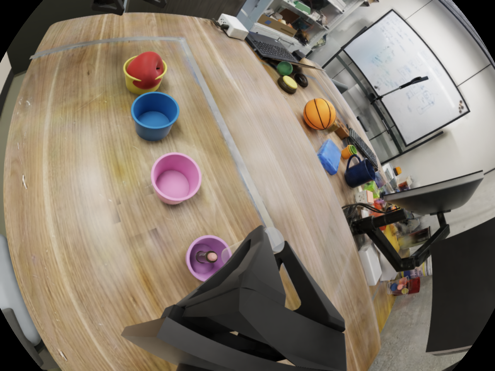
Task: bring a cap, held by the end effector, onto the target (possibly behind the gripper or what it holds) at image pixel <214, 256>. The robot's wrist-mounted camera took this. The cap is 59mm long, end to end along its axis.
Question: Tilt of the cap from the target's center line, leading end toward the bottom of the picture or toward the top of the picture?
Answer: Down

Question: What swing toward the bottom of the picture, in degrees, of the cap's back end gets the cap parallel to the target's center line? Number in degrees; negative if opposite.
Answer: 10
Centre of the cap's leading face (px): x=231, y=257

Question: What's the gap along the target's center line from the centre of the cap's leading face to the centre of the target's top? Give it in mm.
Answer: Can't tell exactly at this size: probably 37 to 61 mm. A closer look would help.

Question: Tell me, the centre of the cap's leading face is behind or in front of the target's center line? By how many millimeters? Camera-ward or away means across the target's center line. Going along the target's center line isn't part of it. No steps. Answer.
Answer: 2.9 mm in front
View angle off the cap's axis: 33 degrees
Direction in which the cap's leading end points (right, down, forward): [-0.57, 0.48, 0.66]

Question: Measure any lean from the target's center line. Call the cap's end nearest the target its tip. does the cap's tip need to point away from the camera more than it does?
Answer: yes

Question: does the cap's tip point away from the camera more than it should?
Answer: no
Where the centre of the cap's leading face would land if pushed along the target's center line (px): x=211, y=257
